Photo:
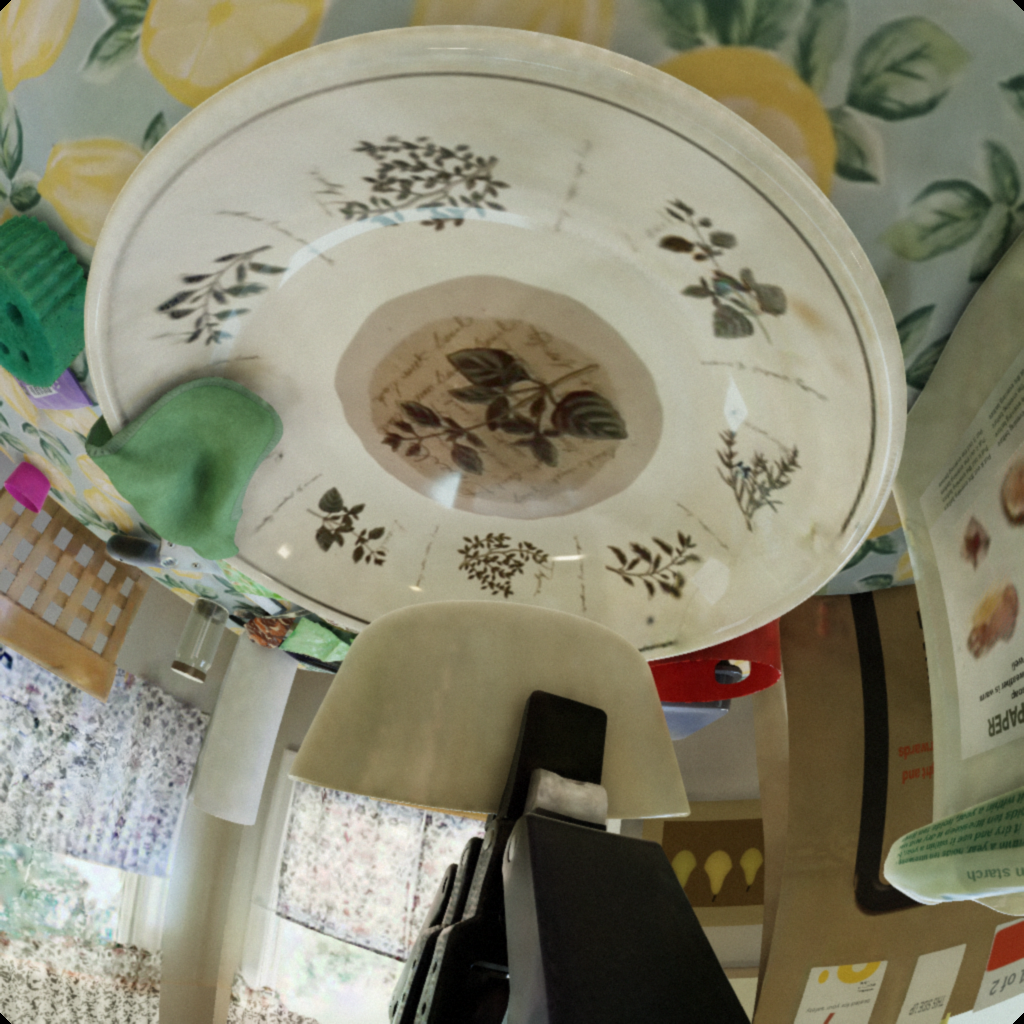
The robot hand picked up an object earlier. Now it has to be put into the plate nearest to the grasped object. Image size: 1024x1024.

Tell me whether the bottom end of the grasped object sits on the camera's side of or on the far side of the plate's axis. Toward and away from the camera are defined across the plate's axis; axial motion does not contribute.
Far side
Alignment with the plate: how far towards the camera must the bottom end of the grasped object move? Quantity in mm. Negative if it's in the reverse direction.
27
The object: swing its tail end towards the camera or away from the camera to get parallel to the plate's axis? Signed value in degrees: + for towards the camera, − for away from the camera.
-1
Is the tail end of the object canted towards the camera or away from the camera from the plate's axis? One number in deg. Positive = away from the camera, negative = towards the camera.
-1
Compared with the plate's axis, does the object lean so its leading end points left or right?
Left
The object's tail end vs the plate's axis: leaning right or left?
Right
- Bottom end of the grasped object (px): (502, 650)
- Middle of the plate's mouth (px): (448, 529)
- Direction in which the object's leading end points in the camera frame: [0.08, -0.81, 0.58]
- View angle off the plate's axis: 59 deg
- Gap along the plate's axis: 36 mm
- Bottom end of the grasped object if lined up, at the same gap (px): (428, 612)
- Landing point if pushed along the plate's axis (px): (514, 575)
